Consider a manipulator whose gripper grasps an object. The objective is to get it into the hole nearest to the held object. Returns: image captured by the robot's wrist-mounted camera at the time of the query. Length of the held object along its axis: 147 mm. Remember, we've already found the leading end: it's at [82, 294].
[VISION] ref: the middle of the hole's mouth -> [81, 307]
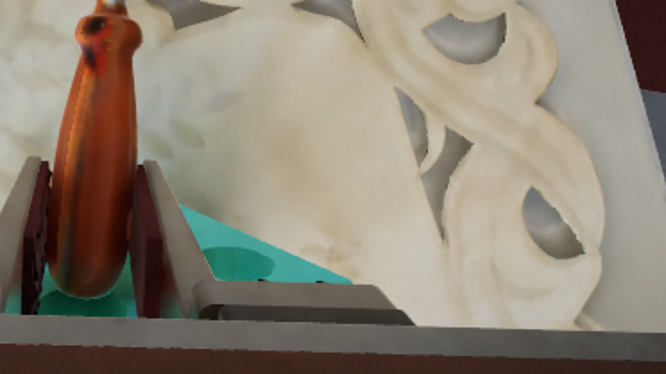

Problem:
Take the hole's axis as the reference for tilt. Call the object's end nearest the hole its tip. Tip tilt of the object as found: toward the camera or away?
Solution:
As found, the tip is tilted 7° toward the camera.
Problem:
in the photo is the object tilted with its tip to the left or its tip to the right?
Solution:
left
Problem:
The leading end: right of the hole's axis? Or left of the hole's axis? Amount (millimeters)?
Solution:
right, 0.2 mm
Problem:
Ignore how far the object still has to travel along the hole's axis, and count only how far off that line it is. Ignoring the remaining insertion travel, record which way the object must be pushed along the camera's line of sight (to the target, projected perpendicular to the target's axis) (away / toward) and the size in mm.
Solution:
Toward, 2.8 mm
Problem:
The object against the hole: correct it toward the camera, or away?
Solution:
toward the camera
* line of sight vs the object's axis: 72 deg
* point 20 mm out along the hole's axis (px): [80, 221]
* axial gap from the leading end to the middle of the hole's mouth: 1.8 mm
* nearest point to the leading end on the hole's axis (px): [81, 300]
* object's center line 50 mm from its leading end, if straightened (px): [80, 80]
